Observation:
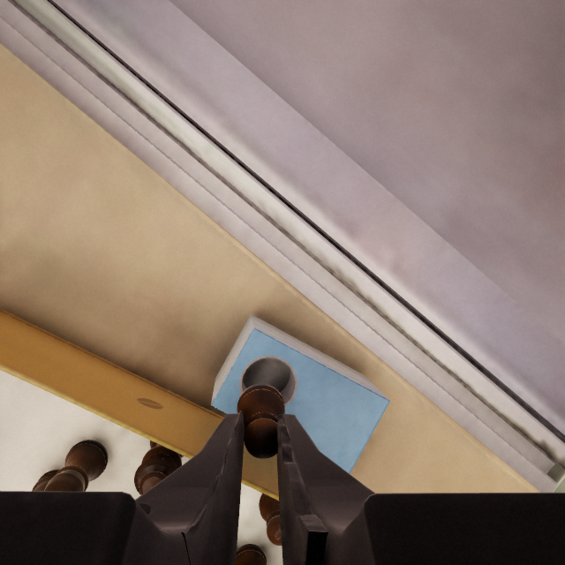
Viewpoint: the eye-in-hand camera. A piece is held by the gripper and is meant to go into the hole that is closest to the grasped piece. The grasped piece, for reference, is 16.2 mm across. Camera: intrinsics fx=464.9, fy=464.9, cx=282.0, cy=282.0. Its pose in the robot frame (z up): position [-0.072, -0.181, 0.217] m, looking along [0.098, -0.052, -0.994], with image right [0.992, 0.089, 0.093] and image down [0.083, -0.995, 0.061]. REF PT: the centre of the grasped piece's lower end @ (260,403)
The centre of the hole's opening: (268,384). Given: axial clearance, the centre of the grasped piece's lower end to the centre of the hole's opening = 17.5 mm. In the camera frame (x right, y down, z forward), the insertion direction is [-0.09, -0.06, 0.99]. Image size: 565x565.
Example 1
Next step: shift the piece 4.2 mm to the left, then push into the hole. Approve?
No. That move goes the wrong way. Swing the piece's rear end 6.5° nearer to the camera, pivoting on its leading end. Move the piece 4.2 mm to the right. Then slide it straight in.
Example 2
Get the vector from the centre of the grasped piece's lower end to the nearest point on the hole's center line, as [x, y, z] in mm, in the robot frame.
[3.7, 2.2, 0.0]
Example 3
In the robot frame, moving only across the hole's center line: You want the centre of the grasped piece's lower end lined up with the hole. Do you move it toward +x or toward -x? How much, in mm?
+x, 3.7 mm
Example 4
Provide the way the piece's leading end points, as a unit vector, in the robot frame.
[0.00, 0.12, -0.99]
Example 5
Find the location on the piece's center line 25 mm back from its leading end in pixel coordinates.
(263,440)
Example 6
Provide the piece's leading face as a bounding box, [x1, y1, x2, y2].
[237, 382, 283, 425]
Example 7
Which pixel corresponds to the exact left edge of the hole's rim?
(242,389)
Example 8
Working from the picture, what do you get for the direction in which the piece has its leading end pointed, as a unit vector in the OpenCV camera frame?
[-0.08, -0.18, 0.98]
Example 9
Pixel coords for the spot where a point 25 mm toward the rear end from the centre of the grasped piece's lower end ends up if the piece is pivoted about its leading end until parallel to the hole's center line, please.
(264,431)
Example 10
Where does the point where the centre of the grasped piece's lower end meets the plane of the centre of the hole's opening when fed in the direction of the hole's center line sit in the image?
(258,389)
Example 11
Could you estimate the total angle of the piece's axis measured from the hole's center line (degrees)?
6.7°
